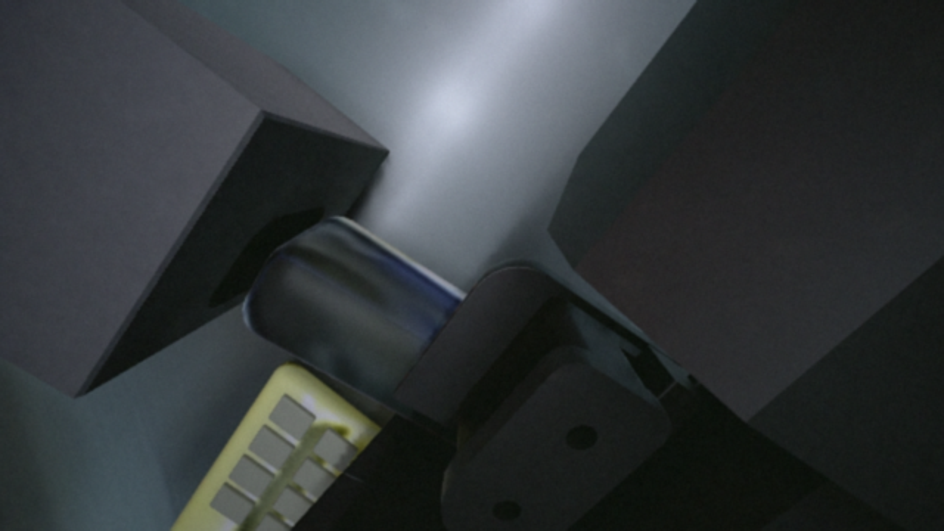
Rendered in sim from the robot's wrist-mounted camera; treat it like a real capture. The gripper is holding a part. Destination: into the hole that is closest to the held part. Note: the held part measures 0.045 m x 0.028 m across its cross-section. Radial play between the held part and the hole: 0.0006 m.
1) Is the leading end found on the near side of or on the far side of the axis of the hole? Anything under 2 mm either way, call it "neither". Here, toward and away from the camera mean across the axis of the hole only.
neither
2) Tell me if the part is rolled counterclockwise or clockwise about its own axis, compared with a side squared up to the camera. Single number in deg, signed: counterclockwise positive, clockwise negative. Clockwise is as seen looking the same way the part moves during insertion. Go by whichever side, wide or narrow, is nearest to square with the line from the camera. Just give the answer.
30.2
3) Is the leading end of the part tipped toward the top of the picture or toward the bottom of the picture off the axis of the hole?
down
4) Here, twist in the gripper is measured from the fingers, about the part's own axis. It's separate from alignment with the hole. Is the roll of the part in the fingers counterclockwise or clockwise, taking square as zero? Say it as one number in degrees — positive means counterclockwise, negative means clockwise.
0.2
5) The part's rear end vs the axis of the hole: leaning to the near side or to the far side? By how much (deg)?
0.0°
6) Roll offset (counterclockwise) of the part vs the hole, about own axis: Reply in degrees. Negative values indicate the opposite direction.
7.0
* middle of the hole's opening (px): [276, 250]
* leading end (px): [286, 256]
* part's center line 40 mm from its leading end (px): [405, 328]
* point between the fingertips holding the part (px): [473, 340]
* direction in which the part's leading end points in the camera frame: [-0.82, -0.54, -0.18]
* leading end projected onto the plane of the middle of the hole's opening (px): [276, 249]
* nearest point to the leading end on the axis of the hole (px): [285, 257]
